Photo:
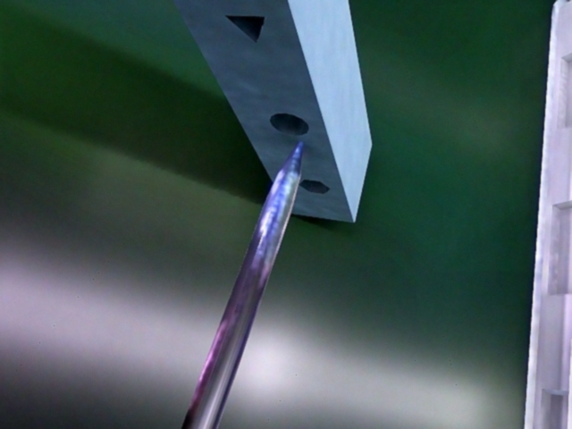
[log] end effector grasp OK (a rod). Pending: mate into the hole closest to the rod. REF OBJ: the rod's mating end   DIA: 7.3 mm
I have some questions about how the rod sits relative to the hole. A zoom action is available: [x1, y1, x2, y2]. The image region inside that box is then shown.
[230, 70, 370, 210]
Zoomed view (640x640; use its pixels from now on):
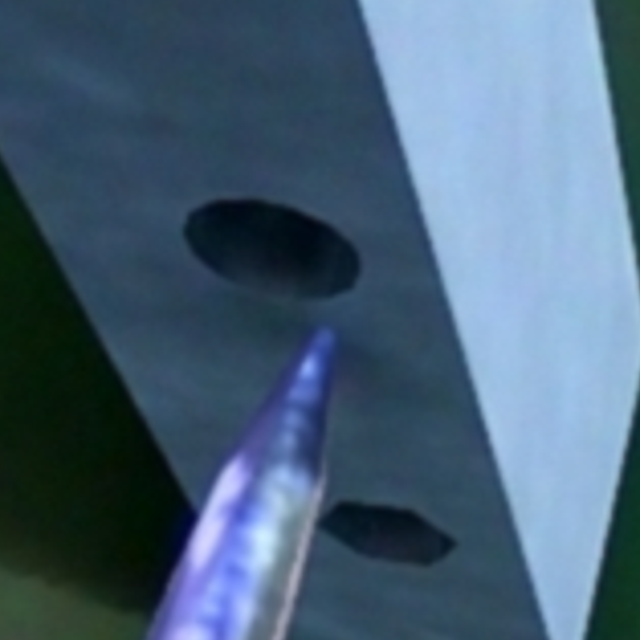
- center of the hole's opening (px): (272, 250)
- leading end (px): (323, 335)
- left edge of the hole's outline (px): (183, 225)
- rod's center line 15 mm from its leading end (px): (261, 508)
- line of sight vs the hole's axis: 60.6 deg
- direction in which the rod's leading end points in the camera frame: [0.29, -0.84, 0.45]
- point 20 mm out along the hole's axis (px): (197, 513)
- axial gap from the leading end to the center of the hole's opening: 0.5 mm
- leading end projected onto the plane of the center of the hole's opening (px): (325, 329)
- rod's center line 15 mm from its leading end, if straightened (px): (272, 523)

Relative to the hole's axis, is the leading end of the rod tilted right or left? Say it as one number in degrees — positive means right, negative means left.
3.7

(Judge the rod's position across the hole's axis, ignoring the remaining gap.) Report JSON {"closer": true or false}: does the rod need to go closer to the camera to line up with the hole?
{"closer": true}

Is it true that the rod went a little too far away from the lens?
Yes

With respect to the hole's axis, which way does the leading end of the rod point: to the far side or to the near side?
far side

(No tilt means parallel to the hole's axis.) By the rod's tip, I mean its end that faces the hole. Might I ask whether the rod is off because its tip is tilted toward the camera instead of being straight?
No

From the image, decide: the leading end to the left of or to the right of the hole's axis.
right

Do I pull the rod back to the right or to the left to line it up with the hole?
left
